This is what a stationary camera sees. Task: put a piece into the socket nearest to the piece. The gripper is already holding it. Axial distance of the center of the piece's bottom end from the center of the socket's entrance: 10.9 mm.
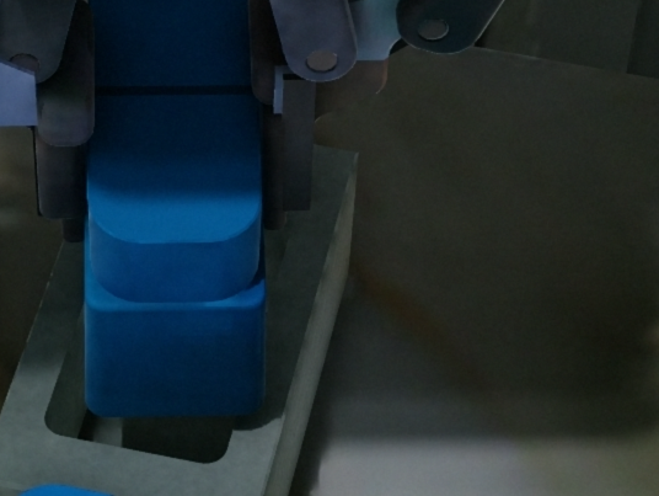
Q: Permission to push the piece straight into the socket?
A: Not yet. Tilt the piece's tail end 9 deg away from the camera, pivoting on its lower end. Twist it 15 deg clockwise, as seen from its tail end. Shift the piece 3 mm towards the camera. Then guide it straight in.
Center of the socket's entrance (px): (173, 314)
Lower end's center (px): (172, 265)
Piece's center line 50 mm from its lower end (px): (173, 112)
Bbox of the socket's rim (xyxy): [39, 173, 298, 467]
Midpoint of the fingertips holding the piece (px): (173, 179)
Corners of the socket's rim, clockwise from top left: (128, 173), (298, 205), (221, 467), (39, 431)
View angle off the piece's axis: 32 deg
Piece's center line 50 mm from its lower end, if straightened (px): (176, 77)
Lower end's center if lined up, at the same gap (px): (174, 276)
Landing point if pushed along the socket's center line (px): (172, 303)
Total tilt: 9 deg
